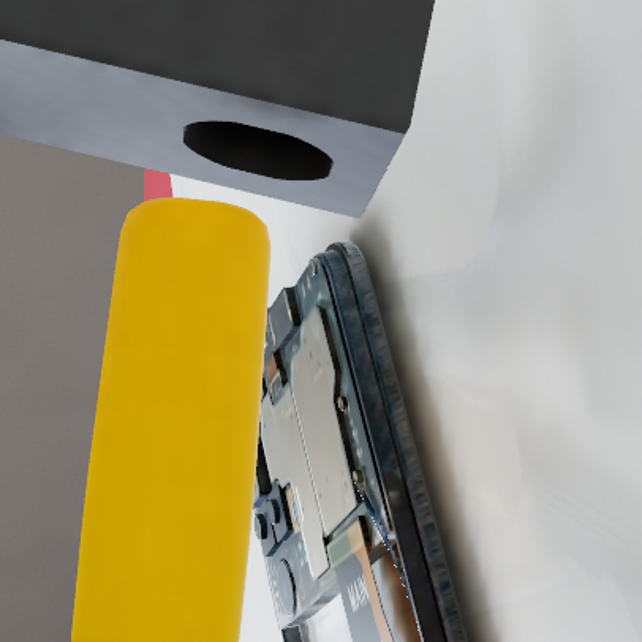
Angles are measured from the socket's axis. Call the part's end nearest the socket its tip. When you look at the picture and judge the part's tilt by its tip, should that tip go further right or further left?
The tip should go further right.
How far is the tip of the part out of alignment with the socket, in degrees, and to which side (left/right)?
8 degrees, left
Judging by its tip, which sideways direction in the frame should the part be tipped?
Right
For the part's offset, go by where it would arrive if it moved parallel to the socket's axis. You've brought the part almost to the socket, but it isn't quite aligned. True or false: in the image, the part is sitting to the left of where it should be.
True
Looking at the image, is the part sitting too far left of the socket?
Yes
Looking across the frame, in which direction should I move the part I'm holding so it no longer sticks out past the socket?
To the right.
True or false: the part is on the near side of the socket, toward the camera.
True
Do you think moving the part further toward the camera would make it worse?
Yes
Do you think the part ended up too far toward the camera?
Yes
